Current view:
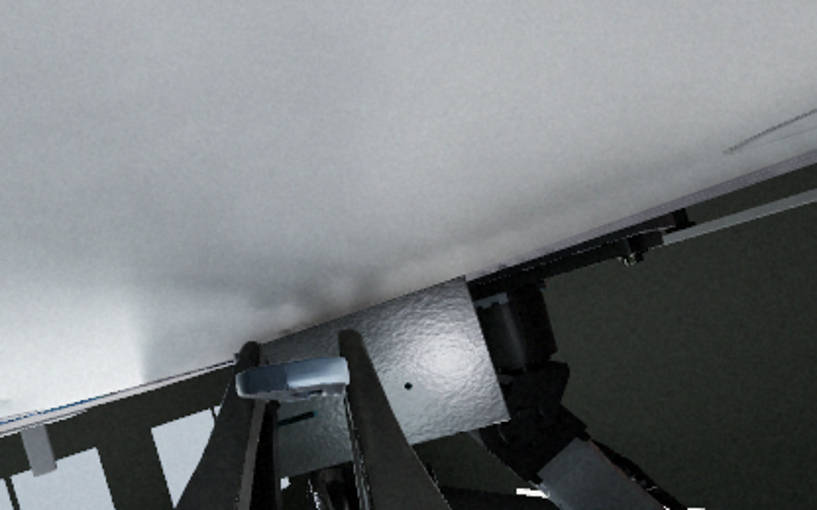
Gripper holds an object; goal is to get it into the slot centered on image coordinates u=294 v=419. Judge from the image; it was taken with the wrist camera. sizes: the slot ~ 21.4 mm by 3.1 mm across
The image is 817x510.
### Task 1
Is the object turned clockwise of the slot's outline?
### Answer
Yes.
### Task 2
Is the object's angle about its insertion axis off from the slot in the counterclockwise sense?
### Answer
No.
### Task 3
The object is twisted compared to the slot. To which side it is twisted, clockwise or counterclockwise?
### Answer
Clockwise
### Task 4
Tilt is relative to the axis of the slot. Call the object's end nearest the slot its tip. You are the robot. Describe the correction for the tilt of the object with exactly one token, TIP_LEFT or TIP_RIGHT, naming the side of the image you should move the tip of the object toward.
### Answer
TIP_RIGHT
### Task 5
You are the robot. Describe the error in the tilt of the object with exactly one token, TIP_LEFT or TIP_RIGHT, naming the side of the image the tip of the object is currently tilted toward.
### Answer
TIP_LEFT
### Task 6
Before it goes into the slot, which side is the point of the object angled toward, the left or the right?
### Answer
It's angled toward the left.
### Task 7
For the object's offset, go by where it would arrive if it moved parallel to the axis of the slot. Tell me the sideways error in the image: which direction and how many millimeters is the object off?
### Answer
Right, 15.6 mm
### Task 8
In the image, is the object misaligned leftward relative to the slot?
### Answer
No
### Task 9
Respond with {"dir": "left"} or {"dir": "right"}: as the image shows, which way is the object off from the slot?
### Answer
{"dir": "right"}
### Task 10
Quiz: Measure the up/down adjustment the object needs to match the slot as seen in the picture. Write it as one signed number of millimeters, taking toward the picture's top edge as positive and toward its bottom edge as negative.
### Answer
-17.5 mm
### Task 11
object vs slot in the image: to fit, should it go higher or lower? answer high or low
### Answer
low
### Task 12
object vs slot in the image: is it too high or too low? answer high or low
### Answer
high
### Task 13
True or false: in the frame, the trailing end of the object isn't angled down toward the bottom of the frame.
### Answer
True
